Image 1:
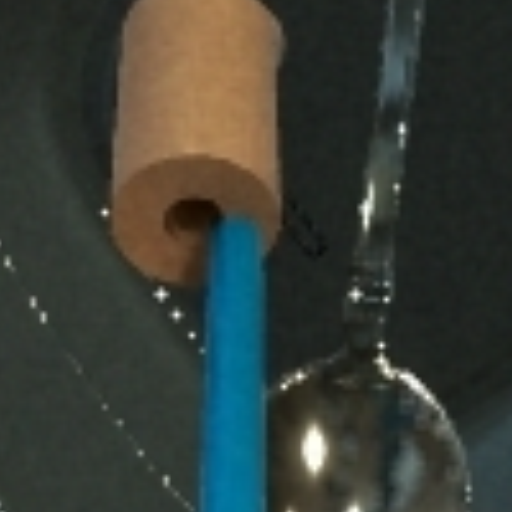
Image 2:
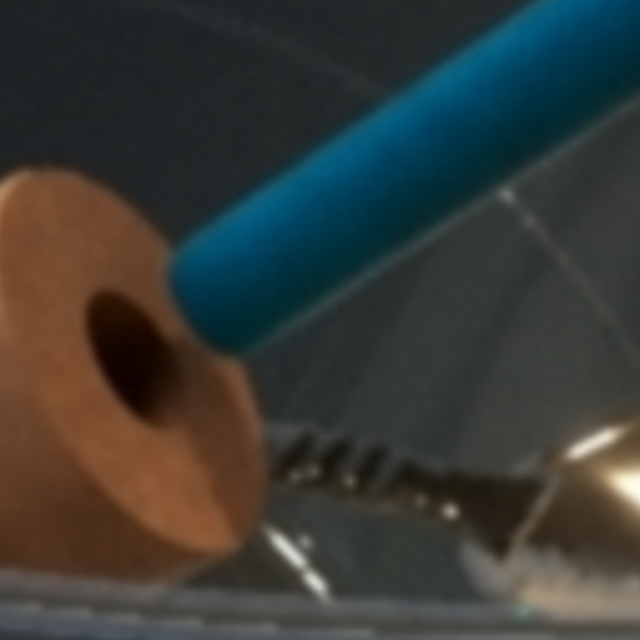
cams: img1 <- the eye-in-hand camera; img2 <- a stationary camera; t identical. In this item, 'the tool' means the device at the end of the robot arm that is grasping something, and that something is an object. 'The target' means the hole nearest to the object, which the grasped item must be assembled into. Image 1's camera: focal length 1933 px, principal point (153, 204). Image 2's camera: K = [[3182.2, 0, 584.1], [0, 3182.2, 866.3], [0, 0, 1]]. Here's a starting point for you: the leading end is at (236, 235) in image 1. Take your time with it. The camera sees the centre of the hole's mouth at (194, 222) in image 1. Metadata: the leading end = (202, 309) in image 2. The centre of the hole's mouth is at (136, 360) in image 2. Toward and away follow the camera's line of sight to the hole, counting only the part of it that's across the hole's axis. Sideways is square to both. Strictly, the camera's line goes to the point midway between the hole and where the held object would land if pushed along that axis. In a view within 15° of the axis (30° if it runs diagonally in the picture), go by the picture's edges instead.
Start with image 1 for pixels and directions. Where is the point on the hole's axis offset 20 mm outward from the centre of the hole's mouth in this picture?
(193, 319)
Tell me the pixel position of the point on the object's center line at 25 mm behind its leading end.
(234, 350)
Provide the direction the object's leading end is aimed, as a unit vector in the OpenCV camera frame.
[0.04, -0.57, 0.82]
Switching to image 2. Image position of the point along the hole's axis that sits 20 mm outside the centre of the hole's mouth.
(430, 195)
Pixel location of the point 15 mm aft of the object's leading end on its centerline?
(404, 174)
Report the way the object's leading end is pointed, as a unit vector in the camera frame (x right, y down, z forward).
[-0.79, 0.41, 0.46]
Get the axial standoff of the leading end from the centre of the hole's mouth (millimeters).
2
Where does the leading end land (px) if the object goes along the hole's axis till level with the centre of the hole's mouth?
(171, 327)
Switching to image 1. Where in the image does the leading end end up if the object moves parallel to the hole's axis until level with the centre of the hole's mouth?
(236, 225)
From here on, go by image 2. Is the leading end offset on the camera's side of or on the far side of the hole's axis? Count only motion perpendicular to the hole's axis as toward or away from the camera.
far side
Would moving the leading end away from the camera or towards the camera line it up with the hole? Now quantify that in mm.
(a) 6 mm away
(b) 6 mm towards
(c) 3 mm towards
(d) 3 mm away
b
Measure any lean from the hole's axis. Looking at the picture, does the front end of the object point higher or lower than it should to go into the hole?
lower
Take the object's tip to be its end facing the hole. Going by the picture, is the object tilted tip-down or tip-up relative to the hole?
tip-down
